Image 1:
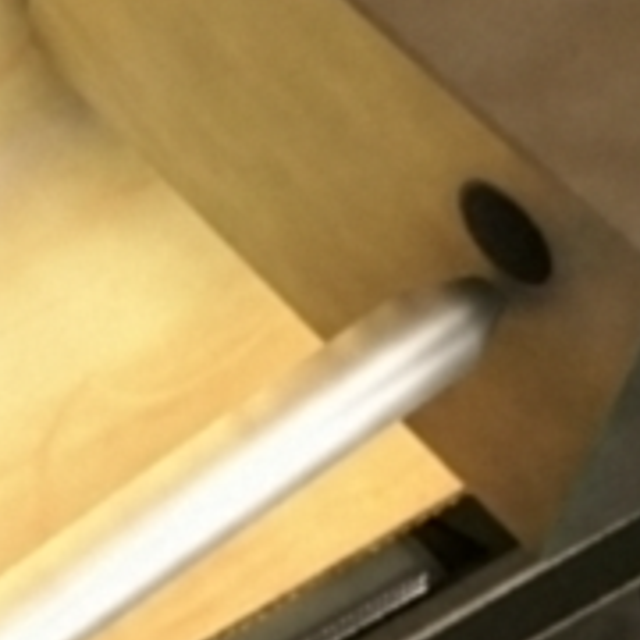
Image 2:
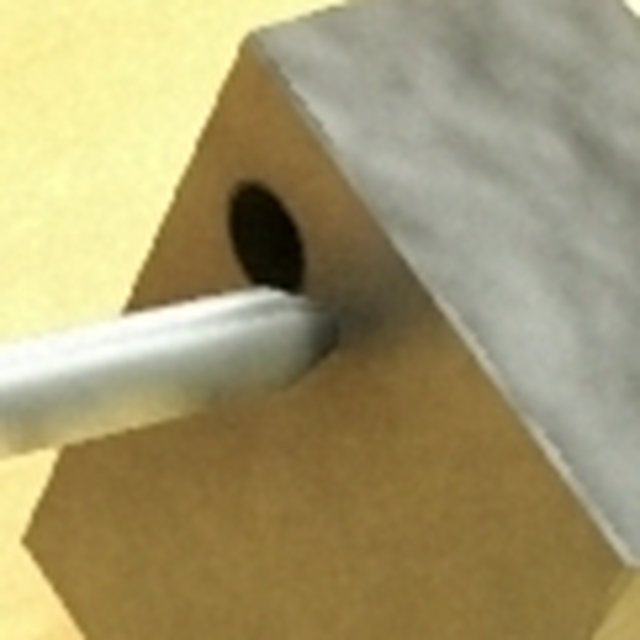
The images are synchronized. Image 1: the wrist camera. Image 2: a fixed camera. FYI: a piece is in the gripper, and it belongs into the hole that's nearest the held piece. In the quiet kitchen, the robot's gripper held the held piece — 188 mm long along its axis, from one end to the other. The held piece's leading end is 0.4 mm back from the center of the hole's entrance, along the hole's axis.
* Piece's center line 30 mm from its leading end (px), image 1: [102, 562]
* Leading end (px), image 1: [486, 294]
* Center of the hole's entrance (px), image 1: [507, 235]
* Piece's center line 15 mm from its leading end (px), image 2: [112, 372]
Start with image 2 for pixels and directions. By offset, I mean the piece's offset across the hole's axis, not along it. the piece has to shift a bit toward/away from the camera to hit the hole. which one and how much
away, 3 mm
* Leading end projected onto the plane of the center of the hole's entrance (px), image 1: [491, 291]
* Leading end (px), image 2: [324, 328]
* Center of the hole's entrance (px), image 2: [266, 242]
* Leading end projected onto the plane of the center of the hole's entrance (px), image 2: [328, 326]
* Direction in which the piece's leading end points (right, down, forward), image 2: [0.68, -0.14, 0.72]
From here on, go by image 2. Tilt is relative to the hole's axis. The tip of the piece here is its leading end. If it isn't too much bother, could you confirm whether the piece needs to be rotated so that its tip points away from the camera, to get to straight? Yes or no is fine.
No
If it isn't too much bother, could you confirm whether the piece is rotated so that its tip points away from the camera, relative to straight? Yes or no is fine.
Yes
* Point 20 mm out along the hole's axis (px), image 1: [207, 404]
